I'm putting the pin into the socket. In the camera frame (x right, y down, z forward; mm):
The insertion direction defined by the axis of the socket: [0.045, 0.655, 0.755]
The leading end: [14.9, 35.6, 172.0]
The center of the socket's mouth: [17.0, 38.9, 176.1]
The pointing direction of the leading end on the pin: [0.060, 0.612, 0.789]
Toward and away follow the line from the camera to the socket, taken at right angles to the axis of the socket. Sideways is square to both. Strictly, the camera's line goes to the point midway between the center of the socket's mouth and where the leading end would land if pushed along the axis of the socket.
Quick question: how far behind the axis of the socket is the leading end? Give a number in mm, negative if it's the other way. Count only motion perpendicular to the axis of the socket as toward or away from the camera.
-0.3

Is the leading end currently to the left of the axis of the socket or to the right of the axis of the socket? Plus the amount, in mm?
Left, 1.8 mm

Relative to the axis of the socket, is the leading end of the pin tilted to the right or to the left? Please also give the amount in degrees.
Right, 1°

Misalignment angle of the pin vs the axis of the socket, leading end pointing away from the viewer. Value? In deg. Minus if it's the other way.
3
